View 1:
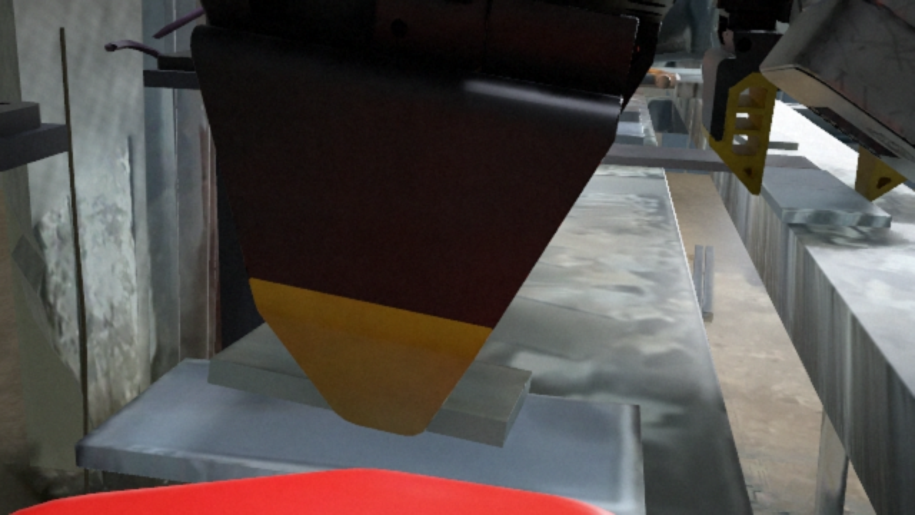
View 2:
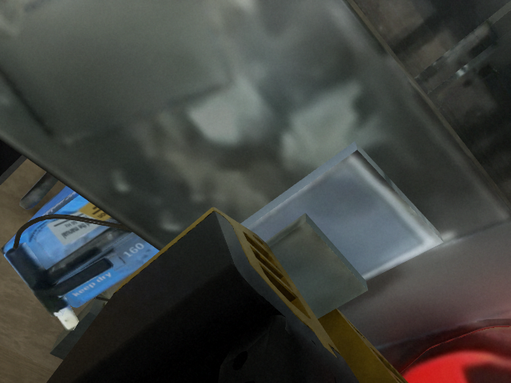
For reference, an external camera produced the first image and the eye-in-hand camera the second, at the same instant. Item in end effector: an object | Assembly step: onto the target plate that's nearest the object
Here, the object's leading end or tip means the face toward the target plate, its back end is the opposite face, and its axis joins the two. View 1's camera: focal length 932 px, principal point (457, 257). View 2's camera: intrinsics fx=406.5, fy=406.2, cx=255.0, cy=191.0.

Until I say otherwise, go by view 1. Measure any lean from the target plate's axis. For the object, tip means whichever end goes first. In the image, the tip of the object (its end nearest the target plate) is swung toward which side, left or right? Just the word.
left
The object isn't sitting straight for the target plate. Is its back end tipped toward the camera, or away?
Away
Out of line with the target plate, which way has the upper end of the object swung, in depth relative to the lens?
Away from the lens
